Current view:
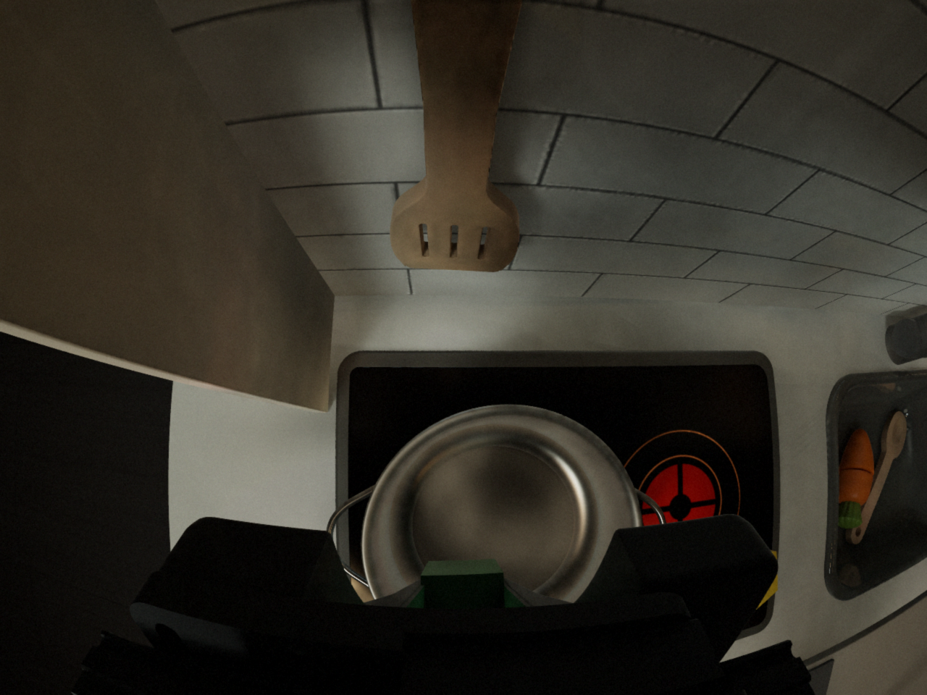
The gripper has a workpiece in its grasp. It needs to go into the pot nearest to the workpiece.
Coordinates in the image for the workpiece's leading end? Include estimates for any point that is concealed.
[463, 603]

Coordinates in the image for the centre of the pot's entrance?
[507, 548]

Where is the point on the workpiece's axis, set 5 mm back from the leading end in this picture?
[463, 606]

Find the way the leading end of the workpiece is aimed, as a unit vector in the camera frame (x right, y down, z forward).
[-0.01, 0.34, 0.94]

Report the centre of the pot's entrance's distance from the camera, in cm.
19.1 cm

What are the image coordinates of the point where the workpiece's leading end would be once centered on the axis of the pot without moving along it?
[510, 552]

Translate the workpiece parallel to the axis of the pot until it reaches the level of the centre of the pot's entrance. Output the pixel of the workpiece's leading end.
[462, 597]

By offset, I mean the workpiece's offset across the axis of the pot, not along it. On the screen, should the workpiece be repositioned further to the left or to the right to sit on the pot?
It should be repositioned further to the right.

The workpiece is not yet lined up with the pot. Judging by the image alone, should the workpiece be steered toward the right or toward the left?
Toward the right

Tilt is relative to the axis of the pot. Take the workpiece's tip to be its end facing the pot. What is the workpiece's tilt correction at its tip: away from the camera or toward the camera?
The tip needs 8° toward the camera.

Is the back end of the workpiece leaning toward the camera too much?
Yes

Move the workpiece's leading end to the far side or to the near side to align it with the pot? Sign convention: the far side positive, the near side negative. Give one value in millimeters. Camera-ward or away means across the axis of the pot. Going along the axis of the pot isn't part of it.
-15.8
